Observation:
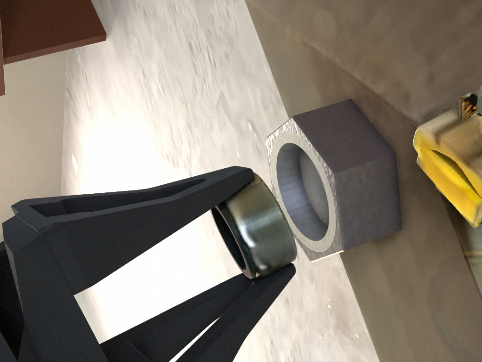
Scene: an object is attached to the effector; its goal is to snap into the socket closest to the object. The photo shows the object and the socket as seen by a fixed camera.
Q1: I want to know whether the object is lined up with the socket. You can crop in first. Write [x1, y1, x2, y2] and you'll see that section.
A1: [180, 50, 420, 290]
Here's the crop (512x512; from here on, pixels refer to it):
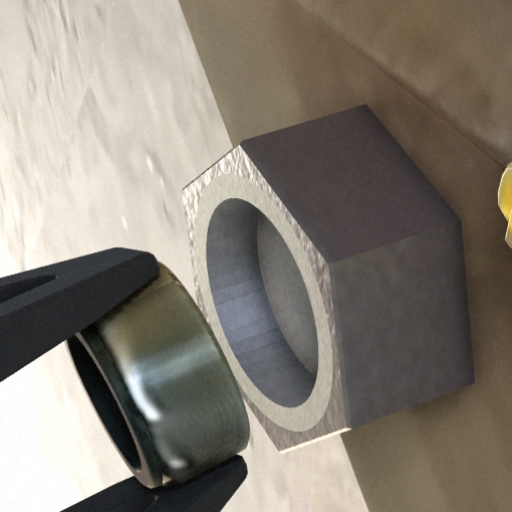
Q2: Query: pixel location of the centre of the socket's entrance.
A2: (259, 303)
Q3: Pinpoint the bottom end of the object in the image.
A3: (199, 351)
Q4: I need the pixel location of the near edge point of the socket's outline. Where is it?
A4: (306, 287)
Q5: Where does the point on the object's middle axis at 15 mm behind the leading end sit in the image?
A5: (119, 392)
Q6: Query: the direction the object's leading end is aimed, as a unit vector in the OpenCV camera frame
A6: [0.88, -0.44, 0.18]
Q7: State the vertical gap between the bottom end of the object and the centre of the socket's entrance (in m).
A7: 0.018 m
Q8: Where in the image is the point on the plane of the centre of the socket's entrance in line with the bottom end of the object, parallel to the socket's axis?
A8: (291, 319)
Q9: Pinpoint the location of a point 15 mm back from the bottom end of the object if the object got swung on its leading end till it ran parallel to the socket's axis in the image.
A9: (118, 379)
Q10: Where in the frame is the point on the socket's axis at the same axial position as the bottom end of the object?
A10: (169, 333)
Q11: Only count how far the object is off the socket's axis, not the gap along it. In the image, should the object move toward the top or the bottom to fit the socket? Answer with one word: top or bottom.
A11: top
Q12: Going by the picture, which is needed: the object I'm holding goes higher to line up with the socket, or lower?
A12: higher
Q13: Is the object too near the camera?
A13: Yes
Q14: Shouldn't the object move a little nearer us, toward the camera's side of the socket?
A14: No
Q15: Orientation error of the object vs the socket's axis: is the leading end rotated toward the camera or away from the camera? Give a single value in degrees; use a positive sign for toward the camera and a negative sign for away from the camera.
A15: +11
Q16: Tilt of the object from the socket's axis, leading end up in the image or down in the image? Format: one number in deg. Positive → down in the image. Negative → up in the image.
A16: -8
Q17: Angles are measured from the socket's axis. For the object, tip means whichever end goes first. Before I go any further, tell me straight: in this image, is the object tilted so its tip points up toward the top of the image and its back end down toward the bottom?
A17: Yes
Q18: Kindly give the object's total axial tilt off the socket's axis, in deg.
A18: 14°
